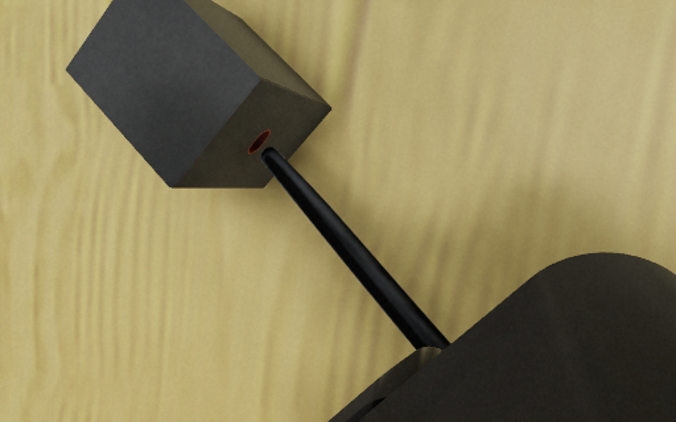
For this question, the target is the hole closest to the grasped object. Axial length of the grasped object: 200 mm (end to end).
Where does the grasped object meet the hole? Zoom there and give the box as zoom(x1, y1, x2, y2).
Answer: zoom(210, 80, 380, 250)
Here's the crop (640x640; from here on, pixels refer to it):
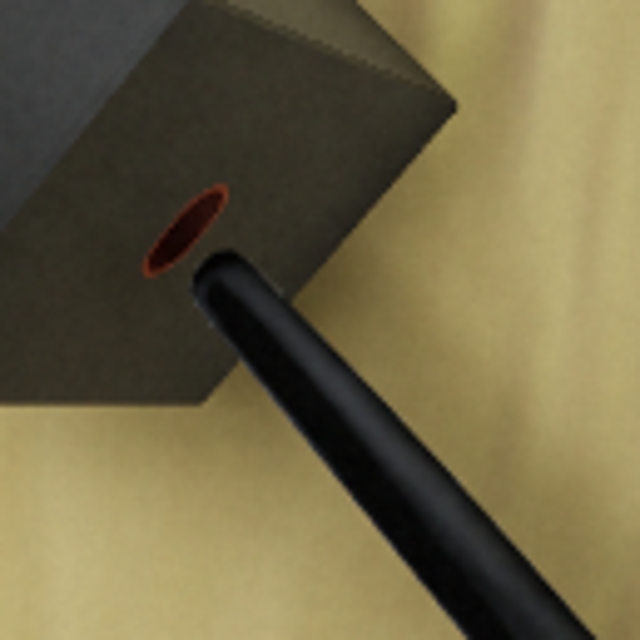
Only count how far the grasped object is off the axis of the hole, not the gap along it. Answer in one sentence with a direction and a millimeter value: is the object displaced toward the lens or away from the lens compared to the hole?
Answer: It is displaced 7.9 mm toward the lens.
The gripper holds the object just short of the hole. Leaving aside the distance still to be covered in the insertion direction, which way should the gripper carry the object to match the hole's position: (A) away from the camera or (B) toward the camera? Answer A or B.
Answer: A
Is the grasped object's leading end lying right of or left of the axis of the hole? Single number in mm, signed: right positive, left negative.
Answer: -0.5
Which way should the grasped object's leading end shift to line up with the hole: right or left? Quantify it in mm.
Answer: 0.5 mm right
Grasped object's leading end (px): (204, 262)
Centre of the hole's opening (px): (185, 231)
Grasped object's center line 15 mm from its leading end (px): (348, 433)
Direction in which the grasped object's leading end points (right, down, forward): [-0.63, -0.74, 0.22]
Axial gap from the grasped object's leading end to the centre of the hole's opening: 5.7 mm
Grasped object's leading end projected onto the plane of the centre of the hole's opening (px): (147, 202)
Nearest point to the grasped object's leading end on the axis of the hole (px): (239, 288)
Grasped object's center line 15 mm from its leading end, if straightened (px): (359, 424)
